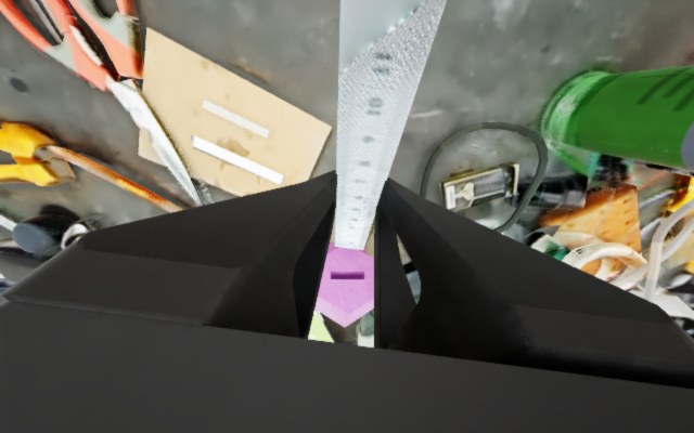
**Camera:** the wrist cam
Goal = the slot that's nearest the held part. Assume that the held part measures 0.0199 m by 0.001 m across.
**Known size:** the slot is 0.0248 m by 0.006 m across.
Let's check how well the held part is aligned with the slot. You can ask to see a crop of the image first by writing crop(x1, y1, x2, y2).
crop(240, 160, 400, 320)
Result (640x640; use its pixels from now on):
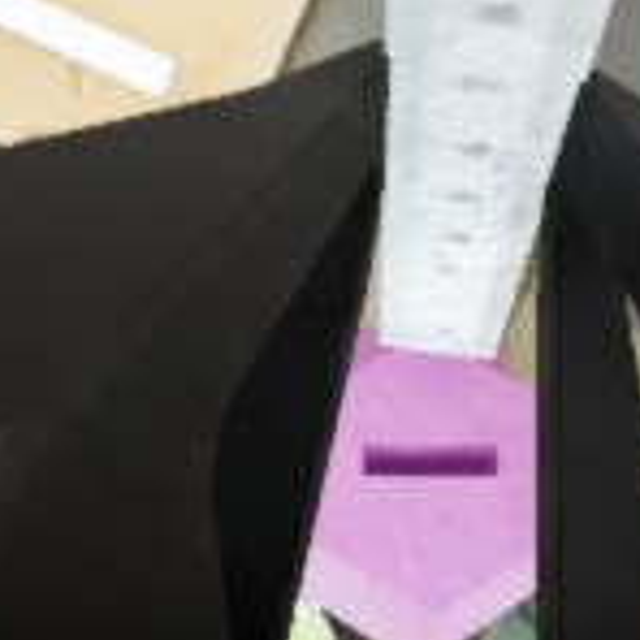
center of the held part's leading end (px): (435, 351)
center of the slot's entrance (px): (430, 460)
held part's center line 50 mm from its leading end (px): (463, 196)
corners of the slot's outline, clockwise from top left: (362, 444), (496, 445), (499, 476), (361, 475)
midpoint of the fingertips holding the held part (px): (475, 107)
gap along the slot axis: 22.3 mm
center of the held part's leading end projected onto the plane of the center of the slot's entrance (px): (424, 411)
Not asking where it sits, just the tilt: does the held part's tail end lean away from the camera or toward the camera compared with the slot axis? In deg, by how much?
toward, 10°
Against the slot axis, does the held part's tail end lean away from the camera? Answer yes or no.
no
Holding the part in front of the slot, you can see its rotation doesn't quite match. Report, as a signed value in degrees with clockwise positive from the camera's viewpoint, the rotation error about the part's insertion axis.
+7 degrees
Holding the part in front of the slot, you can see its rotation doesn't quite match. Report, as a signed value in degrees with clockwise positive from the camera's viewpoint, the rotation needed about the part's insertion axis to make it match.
-7 degrees
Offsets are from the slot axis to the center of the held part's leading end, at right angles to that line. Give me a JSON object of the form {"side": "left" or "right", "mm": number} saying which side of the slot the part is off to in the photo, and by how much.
{"side": "left", "mm": 2.7}
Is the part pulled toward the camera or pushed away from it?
pushed
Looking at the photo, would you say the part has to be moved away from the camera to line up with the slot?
No
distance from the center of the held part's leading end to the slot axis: 9.7 mm
